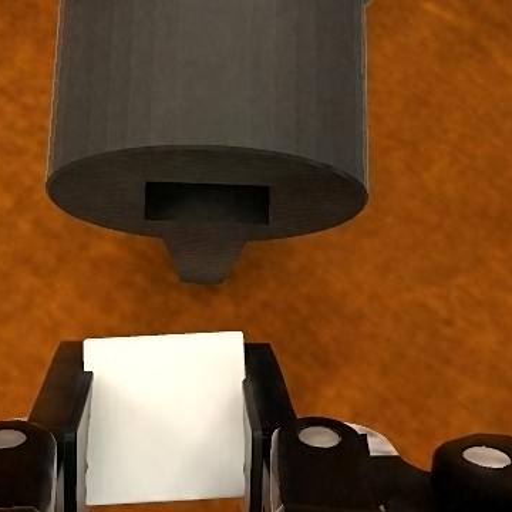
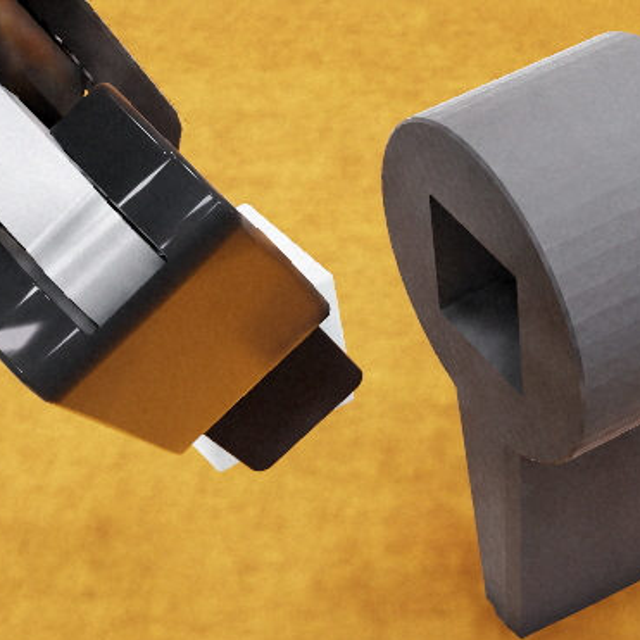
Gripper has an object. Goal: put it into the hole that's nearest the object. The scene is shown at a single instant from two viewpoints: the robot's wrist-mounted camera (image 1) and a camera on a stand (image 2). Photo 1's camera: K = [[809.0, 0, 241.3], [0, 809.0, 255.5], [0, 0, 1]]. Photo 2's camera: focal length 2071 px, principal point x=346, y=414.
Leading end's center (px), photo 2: x=301, y=300
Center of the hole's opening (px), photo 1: x=207, y=204

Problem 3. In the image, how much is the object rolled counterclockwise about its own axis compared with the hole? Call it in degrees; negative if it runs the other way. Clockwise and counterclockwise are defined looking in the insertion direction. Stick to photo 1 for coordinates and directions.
3
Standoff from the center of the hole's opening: 27.0 mm
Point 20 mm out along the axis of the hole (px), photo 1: x=204, y=311
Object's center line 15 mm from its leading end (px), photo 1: x=172, y=435

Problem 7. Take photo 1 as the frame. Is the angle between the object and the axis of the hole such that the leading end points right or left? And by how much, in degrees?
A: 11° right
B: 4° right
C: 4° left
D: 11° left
C

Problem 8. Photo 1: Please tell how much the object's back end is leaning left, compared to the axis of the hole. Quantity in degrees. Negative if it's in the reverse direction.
-4
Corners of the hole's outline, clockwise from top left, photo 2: x=428, y=192, x=516, y=277, x=523, y=397, x=439, y=311
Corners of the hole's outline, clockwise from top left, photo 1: x=135, y=180, x=282, y=186, x=268, y=224, x=144, y=220
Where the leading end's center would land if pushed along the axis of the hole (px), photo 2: x=452, y=231
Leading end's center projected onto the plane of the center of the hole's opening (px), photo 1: x=175, y=188

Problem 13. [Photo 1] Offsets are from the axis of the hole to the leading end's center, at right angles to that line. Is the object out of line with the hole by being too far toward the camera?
Yes

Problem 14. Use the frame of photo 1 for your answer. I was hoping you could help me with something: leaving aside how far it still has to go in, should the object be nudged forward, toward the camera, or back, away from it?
back
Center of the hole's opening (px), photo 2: x=476, y=295
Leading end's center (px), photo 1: x=169, y=343
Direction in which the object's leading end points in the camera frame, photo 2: [0.82, -0.46, 0.34]
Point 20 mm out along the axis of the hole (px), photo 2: x=365, y=346

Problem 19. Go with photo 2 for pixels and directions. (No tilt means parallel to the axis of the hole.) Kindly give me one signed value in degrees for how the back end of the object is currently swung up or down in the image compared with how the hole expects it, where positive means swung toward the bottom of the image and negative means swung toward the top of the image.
+3°

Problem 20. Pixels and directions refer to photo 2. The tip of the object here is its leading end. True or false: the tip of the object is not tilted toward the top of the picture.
False

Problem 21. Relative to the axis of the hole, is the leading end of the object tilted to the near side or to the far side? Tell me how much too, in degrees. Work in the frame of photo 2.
3° to the far side

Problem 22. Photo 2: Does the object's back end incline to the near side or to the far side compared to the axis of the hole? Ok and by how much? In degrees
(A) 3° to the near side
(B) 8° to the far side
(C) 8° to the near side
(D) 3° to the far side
A
